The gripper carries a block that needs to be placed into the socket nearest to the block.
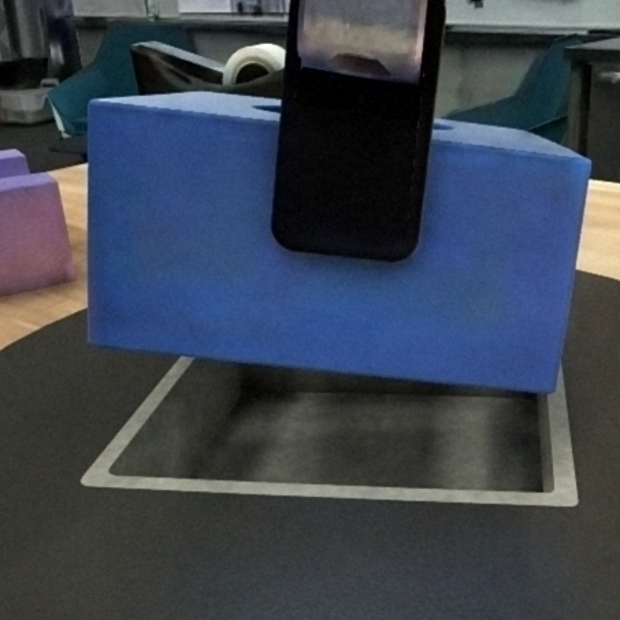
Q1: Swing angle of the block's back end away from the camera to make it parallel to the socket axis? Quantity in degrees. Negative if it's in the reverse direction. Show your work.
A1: If it were straight, the block would be seen about 68° from end-on
It's seen about 75° from end-on
Its back end leans 75 - 68 = 7° away from the camera, so its lower end points toward the camera
Answer: -7
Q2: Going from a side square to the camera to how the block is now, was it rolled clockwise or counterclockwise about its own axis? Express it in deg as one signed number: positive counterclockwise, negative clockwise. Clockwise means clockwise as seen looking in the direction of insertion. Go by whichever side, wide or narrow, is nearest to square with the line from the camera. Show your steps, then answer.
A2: Across its lower end, its midline runs from (148, 290) to (523, 329)
Square to the camera, that would run from (146, 292) to (522, 327)
So it's rolled about 3° clockwise
Answer: -3
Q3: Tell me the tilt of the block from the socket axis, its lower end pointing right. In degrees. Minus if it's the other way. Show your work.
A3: Lower end at (337, 310)
10 mm back along its center line: (341, 261)
If it were straight, that would be at (334, 263)
The difference has a component of 7.6 px right
At about 5.07 px/mm, that's 7.6 / 5.07 = 1.5 mm
Its back end leans asin(1.5 / 10) = 9° that way, so its lower end points left
Answer: -9
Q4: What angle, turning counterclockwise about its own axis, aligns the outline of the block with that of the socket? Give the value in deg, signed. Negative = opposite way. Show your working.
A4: Across its lower end, its midline runs from (148, 290) to (523, 329)
Matched to the socket, that would run from (155, 285) to (525, 335)
So it's rolled about 7° counterclockwise
Answer: -7
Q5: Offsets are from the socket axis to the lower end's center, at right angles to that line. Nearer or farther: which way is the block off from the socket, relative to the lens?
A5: Farther
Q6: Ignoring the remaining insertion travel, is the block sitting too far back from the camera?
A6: Yes.
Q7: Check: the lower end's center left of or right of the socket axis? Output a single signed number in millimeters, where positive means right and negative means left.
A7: -3.3
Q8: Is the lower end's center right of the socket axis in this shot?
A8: No
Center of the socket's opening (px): (358, 381)
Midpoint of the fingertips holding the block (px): (354, 253)
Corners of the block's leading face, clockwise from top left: (81, 347), (192, 253), (502, 286), (557, 396)
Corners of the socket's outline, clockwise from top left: (233, 309), (540, 313), (555, 493), (101, 476)
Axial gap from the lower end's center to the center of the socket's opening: 15.3 mm
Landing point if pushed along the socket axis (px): (341, 378)
